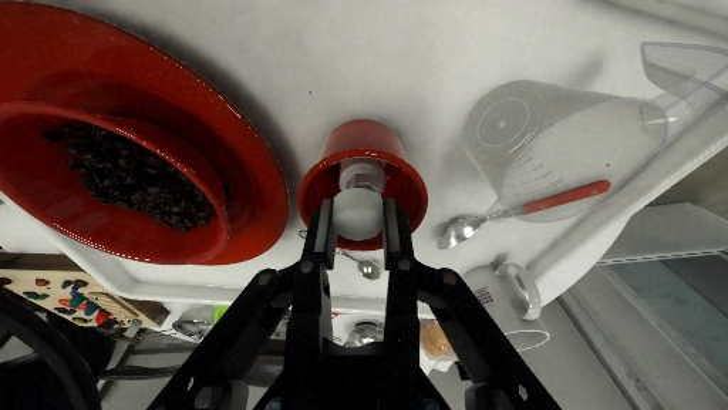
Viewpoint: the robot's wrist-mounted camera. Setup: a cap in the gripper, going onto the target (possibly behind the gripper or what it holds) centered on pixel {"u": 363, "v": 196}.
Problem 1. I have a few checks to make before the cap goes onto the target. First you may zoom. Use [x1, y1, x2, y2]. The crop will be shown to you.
[310, 120, 460, 270]
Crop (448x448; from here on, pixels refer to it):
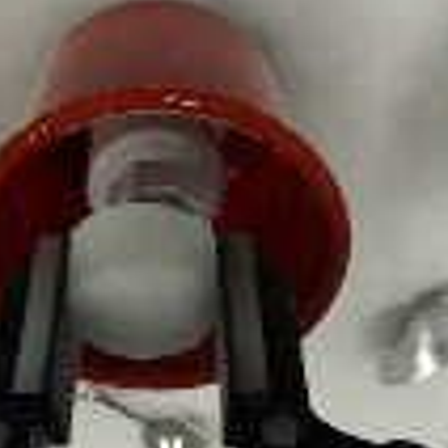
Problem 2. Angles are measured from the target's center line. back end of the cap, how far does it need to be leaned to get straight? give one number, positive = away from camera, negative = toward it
-11°
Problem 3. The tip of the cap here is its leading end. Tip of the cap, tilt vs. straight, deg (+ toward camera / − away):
11°
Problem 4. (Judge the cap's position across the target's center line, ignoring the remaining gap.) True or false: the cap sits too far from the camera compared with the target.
False
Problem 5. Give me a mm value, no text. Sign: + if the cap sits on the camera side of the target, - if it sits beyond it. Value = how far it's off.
10.8
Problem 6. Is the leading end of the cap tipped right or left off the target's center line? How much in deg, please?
1 degree right
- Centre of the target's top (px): [157, 229]
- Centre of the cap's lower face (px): [143, 257]
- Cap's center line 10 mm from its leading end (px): [142, 296]
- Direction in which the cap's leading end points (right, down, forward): [0.01, -0.77, 0.64]
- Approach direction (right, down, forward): [-0.01, -0.64, 0.77]
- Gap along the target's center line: 23.5 mm
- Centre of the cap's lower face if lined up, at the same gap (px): [158, 294]
